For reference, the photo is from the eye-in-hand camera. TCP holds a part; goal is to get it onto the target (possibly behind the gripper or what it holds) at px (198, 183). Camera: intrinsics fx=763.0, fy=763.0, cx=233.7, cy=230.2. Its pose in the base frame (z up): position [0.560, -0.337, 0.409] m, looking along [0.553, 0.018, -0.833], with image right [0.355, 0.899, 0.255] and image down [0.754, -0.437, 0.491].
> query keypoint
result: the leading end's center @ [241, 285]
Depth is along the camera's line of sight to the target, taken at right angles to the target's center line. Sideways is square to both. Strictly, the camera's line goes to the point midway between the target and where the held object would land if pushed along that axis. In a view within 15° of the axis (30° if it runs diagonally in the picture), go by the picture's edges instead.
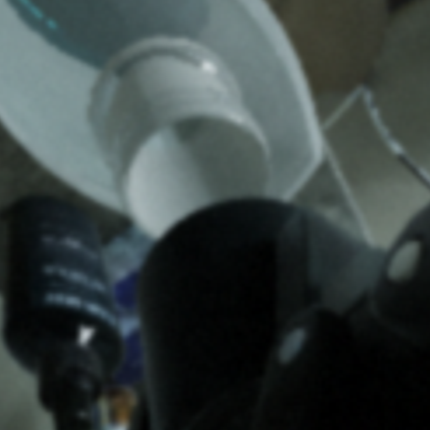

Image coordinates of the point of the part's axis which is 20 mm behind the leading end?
[261, 358]
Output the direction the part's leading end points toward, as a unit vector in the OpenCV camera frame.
[-0.17, -0.57, 0.80]
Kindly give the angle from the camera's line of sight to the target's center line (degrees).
29 degrees
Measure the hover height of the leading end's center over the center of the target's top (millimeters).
31.3 mm
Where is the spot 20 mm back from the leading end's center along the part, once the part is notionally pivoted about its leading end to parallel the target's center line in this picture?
[271, 349]
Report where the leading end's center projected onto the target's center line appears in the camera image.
[234, 255]
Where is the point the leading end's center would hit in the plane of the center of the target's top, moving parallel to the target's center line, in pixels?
[205, 210]
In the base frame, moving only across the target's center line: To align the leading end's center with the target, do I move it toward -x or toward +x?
-x
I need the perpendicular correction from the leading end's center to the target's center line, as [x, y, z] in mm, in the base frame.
[-7.1, 1.3, 0.0]
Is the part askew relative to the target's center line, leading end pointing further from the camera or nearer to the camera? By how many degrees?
Nearer, 3 degrees
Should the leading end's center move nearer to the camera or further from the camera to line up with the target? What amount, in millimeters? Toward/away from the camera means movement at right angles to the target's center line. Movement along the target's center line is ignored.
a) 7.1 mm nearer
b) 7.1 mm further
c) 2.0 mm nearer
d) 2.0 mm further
a
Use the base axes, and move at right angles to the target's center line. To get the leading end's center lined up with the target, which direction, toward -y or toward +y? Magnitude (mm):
+y, 1.3 mm
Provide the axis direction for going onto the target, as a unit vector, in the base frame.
[0.00, 0.00, -1.00]
